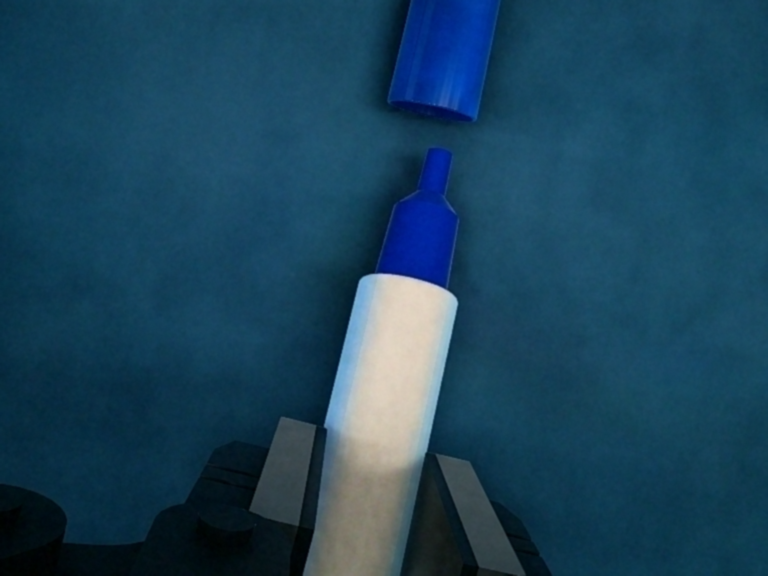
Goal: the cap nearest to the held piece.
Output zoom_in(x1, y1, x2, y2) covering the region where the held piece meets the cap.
zoom_in(290, 80, 560, 350)
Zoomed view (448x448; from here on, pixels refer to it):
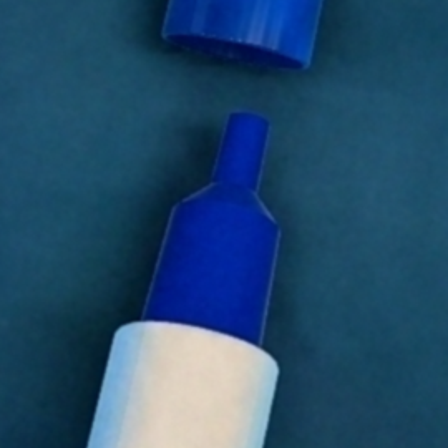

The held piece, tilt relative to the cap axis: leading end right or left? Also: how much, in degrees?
0°

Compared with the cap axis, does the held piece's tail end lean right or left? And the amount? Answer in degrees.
0°

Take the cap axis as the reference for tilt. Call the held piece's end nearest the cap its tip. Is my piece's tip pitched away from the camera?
Yes.

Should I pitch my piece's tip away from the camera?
No.

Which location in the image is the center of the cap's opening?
(234, 52)

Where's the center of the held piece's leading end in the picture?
(248, 122)

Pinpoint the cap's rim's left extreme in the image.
(166, 37)

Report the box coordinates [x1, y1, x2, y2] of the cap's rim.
[166, 34, 303, 68]

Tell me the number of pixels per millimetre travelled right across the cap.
10.6

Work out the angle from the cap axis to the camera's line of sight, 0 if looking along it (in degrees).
83°

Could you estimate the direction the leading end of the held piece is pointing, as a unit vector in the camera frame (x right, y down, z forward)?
[0.22, -0.95, 0.24]

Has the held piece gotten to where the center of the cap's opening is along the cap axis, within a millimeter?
No

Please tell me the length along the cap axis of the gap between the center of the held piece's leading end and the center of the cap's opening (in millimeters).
6 mm

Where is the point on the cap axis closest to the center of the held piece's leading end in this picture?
(220, 118)

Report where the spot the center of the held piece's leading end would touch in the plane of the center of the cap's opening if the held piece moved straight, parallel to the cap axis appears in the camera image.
(263, 54)

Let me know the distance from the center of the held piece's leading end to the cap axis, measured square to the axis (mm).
4 mm
